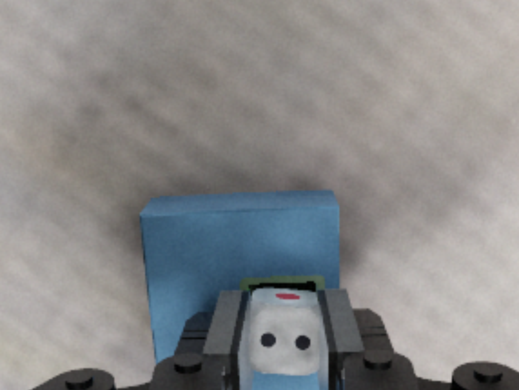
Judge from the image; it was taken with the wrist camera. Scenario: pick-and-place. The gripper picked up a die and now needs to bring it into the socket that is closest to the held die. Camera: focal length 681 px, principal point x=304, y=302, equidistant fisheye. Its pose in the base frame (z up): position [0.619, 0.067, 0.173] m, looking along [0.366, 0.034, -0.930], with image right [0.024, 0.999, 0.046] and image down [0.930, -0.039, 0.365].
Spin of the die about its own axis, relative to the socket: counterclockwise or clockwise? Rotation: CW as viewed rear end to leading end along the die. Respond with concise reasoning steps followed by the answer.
Across its leading end, its midline runs from x=250, y=318 to x=318, y=323
Matched to the socket, that would run from x=250, y=322 to x=318, y=319
So it's rolled about 7° clockwise
Answer: Clockwise

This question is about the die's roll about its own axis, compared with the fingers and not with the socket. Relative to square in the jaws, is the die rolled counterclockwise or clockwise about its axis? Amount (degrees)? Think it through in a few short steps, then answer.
Across its leading end, its midline runs from x=250, y=318 to x=318, y=323
Square in the fingers, that would run from x=250, y=321 to x=318, y=320
So it's rolled about 6° clockwise
Answer: Clockwise, 6°

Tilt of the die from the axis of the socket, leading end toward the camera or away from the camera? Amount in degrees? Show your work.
Leading end at x=284, y=320
10 mm back along its center line: x=285, y=333
If it were straight, that would be at x=285, y=337
The difference has a component of 4.0 px toward the camera
At about 4.03 px/mm, that's 4.0 / 4.03 = 1.0 mm
Its rear end leans asin(1.0 / 10) = 6° that way, so its leading end points away from the camera
Answer: Away, 6°

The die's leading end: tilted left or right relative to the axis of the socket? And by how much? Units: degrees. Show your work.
Leading end at x=284, y=320
10 mm back along its center line: x=285, y=333
If it were straight, that would be at x=285, y=337
The difference has a component of 0.0 px left
At about 4.42 px/mm, that's 0.0 / 4.42 = 0.0 mm
Its rear end leans asin(0.0 / 10) = 0° that way
Answer: 0°

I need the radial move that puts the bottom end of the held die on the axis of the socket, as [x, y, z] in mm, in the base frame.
[0.0, -0.1, 0.0]

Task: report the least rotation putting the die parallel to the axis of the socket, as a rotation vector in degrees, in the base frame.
[0, 6, 0]

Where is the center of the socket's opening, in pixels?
x=283, y=315

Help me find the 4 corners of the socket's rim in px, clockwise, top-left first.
x=247, y=284, x=318, y=281, x=319, y=345, x=250, y=348

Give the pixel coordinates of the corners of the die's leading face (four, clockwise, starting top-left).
x=253, y=285, x=321, y=290, x=315, y=354, x=248, y=350

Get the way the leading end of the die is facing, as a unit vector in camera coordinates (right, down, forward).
[-0.04, -0.27, 0.96]

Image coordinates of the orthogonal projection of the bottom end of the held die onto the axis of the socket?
x=284, y=320

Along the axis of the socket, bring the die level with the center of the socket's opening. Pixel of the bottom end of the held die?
x=284, y=315
